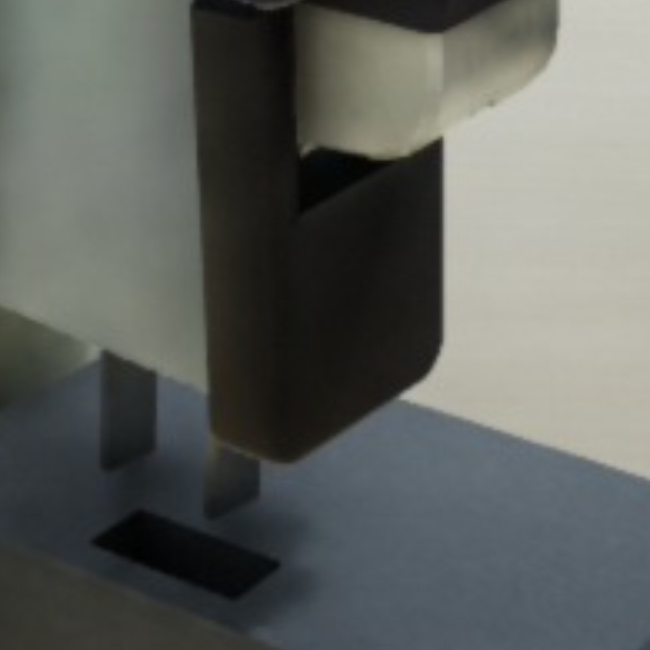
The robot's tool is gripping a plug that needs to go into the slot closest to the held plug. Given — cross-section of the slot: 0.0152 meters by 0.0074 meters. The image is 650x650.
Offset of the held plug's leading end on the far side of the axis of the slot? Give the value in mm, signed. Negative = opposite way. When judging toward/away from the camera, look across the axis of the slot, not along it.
10.1
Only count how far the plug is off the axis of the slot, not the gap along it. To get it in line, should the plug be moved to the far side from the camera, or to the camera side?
To the camera side, 10.1 mm.
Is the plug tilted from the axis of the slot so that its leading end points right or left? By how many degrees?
right, 1°
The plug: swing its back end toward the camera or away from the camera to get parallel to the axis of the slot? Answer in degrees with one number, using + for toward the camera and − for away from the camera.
0
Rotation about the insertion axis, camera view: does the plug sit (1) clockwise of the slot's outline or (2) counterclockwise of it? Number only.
1
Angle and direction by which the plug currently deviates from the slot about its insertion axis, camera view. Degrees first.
8° clockwise
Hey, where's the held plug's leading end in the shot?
[178, 484]
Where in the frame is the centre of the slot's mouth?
[185, 553]
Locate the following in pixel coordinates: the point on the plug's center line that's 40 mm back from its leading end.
[188, 45]
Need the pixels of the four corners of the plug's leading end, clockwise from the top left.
[97, 469], [147, 446], [262, 498], [212, 524]
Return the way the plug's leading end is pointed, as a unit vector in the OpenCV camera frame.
[-0.04, 0.96, 0.29]
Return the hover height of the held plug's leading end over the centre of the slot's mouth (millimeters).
1.0 mm
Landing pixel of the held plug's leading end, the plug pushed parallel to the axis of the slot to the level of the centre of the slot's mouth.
[178, 494]
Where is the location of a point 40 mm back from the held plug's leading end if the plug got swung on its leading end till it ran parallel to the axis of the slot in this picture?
[193, 47]
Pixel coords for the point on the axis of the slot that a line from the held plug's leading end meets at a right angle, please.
[186, 542]
